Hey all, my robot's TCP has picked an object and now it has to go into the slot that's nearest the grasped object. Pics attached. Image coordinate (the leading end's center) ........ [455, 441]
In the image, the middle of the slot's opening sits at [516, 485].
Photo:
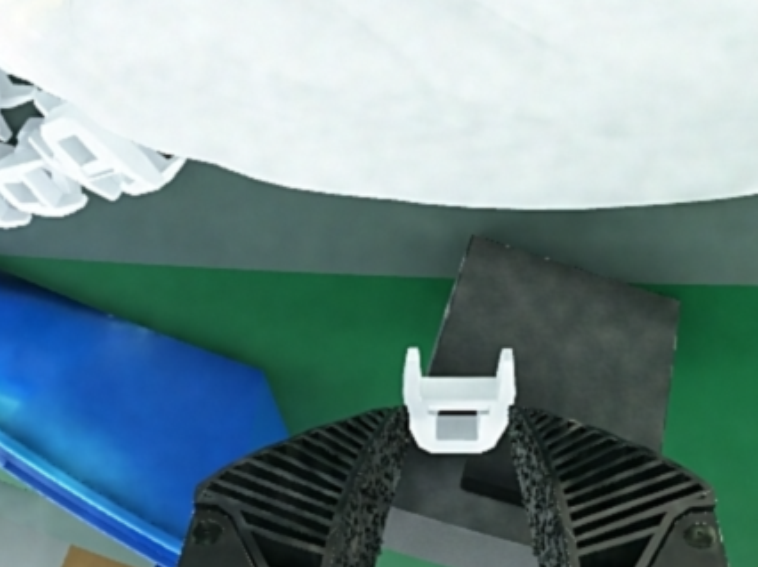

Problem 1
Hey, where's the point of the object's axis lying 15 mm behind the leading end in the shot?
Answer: [458, 403]
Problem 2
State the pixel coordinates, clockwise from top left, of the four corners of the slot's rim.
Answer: [468, 450], [572, 480], [565, 518], [458, 489]
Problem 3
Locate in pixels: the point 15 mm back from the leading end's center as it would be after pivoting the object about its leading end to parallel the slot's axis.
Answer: [468, 418]
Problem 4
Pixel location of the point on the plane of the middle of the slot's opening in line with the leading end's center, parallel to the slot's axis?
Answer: [454, 444]
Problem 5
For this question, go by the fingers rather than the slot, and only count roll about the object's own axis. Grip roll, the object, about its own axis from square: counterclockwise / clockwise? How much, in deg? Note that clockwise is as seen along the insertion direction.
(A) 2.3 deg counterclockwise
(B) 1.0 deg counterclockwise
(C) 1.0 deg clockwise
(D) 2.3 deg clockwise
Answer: A
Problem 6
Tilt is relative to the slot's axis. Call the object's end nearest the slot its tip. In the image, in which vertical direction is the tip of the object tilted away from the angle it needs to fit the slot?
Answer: Down
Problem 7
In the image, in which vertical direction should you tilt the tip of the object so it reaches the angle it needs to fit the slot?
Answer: Up
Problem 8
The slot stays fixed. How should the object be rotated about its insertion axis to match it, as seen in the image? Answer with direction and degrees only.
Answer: clockwise 14.5 degrees
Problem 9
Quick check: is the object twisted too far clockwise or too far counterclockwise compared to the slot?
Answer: counterclockwise
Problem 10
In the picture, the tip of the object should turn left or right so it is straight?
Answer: left
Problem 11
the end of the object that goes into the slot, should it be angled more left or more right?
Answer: left
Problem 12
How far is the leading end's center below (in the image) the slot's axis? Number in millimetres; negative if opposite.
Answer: -8.9
